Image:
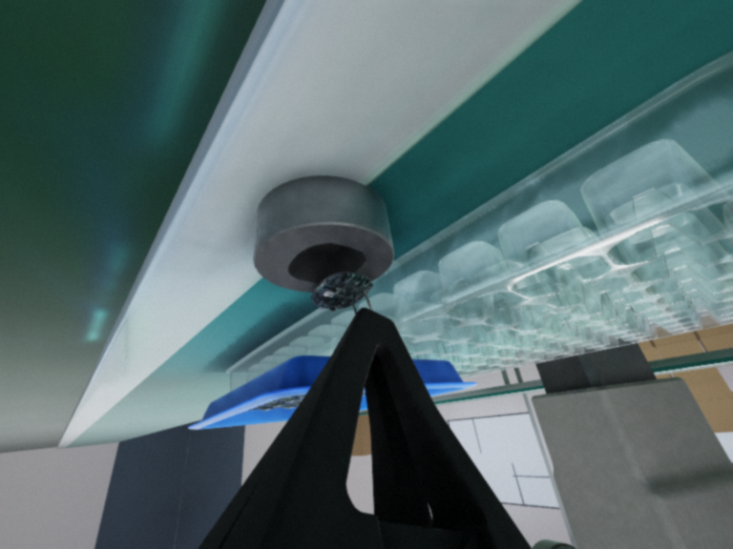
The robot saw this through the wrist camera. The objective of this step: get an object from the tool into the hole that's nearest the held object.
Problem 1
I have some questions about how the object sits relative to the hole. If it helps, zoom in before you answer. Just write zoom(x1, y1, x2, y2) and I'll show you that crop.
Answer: zoom(270, 180, 420, 330)
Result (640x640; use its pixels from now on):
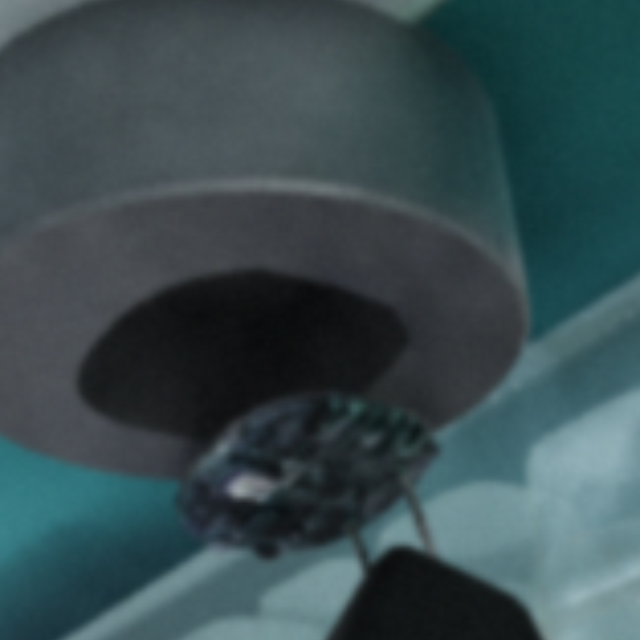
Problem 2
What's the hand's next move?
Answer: Swing the object's back end 5° left and 8° to the far side, pivoting on its leading end. Move the object 5 mm left and 17 mm to the near side. Then slide it straight in.
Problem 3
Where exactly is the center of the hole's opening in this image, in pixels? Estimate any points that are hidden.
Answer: (240, 365)
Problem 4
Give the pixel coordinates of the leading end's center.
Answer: (304, 473)
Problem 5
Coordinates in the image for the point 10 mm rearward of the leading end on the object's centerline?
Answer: (322, 571)
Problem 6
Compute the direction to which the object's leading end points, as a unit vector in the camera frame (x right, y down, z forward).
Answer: [-0.20, -0.80, 0.56]
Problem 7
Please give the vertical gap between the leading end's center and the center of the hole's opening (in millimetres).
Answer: 2
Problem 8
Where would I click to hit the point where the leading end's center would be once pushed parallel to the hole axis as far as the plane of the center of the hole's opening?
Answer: (302, 453)
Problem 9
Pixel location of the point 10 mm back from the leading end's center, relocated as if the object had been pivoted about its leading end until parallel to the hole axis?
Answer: (313, 579)
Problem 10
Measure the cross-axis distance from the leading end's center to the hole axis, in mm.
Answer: 18
